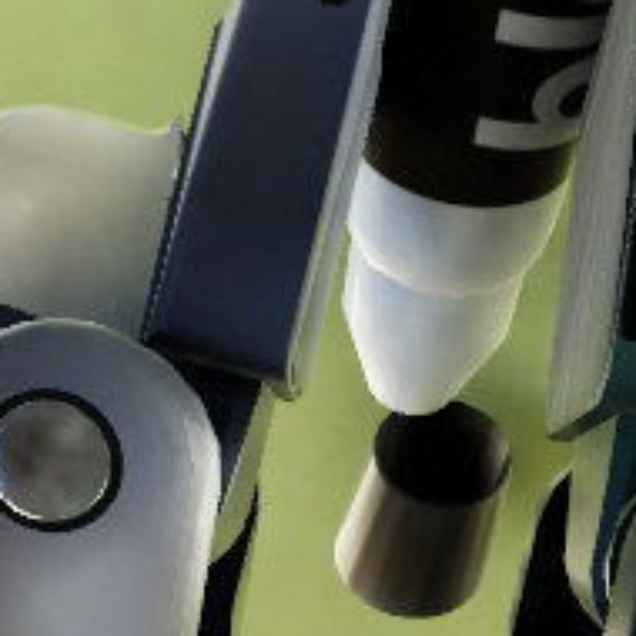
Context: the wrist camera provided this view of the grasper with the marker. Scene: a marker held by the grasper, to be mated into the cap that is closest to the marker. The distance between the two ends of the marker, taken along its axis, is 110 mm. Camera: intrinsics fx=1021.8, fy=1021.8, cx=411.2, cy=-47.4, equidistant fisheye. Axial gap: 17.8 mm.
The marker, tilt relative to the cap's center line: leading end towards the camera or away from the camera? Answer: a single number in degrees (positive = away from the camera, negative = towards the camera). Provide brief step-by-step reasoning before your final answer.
Leading end at [411, 381]
30 mm back along its center line: [466, 118]
If it were straight, that would be at [472, 124]
The difference has a component of 4.2 px away from the camera
At about 7.68 px/mm, that's 4.2 / 7.68 = 0.5 mm
Its back end leans asin(0.5 / 30) = 1° that way, so its leading end points towards the camera
=> -1
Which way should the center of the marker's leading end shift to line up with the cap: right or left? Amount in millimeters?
Right, 4.9 mm
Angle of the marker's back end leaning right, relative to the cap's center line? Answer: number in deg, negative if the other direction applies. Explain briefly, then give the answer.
Leading end at [411, 381]
30 mm back along its center line: [466, 118]
If it were straight, that would be at [472, 124]
The difference has a component of 7.5 px left
At about 13.44 px/mm, that's 7.5 / 13.44 = 0.6 mm
Its back end leans asin(0.6 / 30) = 1° that way, so its leading end points right
=> -1
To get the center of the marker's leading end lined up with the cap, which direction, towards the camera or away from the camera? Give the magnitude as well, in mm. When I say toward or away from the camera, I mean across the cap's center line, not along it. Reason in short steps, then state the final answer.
Leading end at [411, 381], cap at [443, 451]
Gap along the axis ≈ 17.8 mm
Pushed straight in, it lands at [385, 485]
Its miss has a component of 47.2 px towards the camera
Scale that way ≈ 7.42 px/mm
Offset = 47.2 / 7.42 = 6.4 mm
=> Away, 6.4 mm
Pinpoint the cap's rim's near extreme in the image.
[429, 504]
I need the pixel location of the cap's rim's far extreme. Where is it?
[456, 402]
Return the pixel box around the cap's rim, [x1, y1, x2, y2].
[375, 399, 509, 507]
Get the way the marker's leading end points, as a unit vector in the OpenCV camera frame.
[-0.14, 0.90, 0.42]
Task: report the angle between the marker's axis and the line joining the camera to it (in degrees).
41°
